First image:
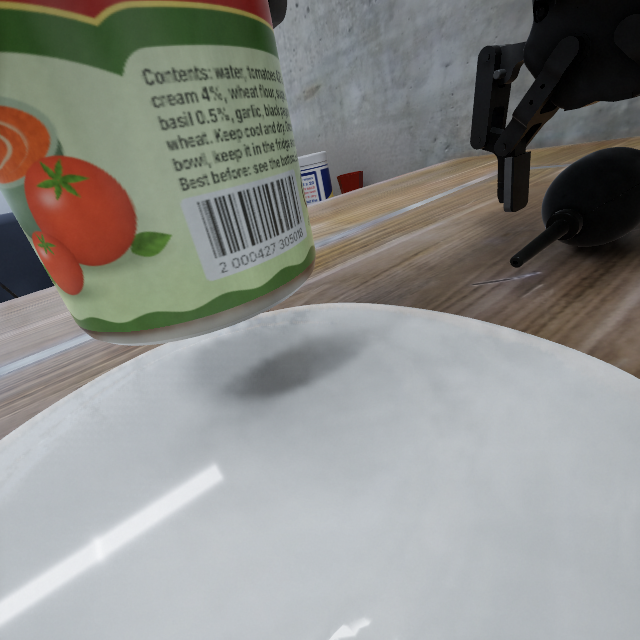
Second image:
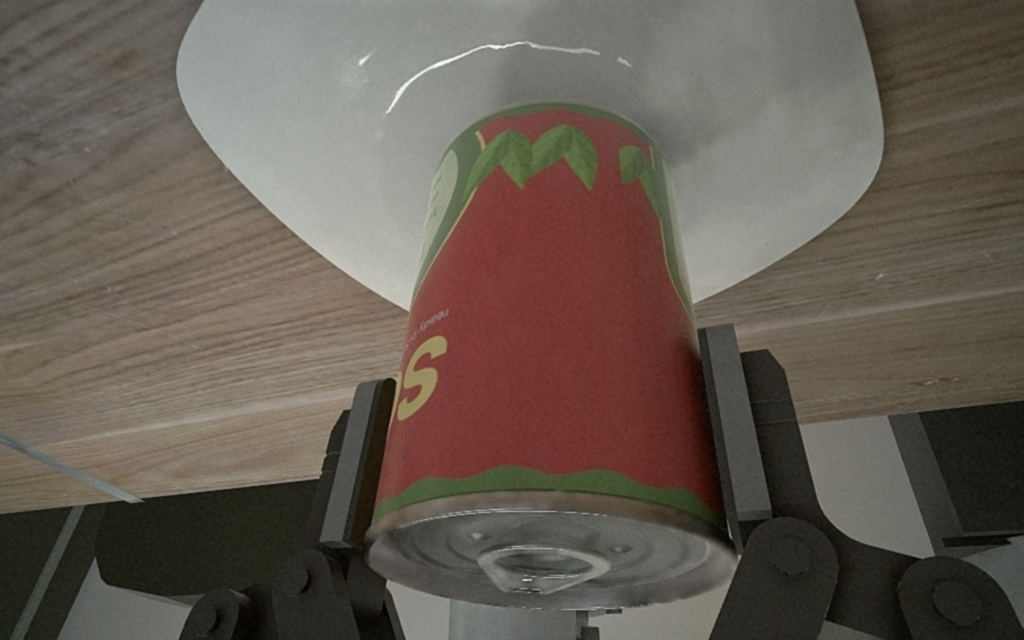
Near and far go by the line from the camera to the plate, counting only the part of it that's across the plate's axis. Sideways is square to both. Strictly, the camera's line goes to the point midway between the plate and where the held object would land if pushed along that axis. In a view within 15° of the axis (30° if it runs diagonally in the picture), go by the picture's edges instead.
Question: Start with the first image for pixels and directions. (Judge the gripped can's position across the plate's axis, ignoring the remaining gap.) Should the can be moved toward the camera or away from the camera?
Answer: toward the camera
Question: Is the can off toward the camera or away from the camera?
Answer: away from the camera
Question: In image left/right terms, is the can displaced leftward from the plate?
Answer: No
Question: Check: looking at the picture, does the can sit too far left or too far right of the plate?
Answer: Too far right
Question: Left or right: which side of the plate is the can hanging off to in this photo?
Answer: right
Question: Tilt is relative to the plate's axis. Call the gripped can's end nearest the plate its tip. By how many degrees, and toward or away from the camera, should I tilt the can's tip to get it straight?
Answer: 2 degrees, toward the camera.
